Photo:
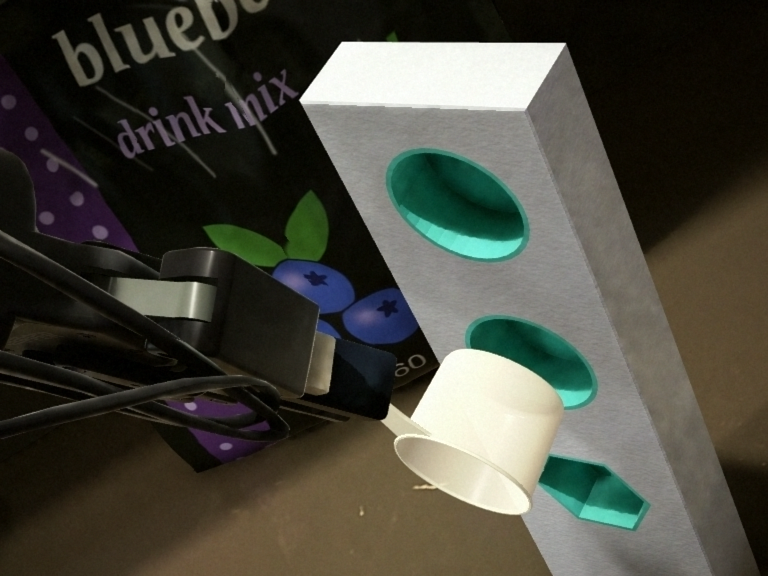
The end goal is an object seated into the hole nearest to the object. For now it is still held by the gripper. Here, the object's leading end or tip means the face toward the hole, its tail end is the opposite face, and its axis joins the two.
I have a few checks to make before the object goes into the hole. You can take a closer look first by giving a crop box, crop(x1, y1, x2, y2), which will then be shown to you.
crop(350, 220, 690, 560)
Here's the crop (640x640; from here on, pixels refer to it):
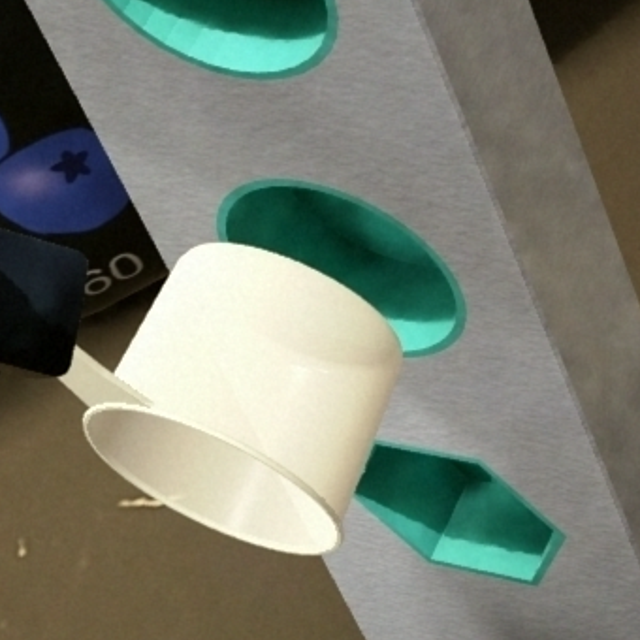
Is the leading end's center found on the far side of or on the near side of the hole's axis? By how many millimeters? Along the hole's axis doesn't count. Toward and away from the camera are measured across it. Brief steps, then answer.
Leading end at (293, 306), hole at (339, 270)
Gap along the axis ≈ 18.9 mm
Pushed straight in, it lands at (335, 227)
Its miss has a component of 35.9 px to the near side
Scale that way ≈ 2.81 px/mm
Offset = 35.9 / 2.81 = 12.8 mm
Answer: 12.8 mm to the near side
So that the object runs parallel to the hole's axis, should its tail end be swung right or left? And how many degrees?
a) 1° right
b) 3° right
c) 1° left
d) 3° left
d
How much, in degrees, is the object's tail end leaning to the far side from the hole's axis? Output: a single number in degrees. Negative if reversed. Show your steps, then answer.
If it were straight, the object would be seen about 60° from end-on
It's seen about 68° from end-on
Its tail end leans 68 - 60 = 8° to the far side, so its leading end points to the near side
Answer: 8
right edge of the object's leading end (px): (403, 359)
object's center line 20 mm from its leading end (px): (248, 400)
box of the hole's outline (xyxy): [226, 186, 455, 350]
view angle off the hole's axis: 59°
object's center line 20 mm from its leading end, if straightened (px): (246, 392)
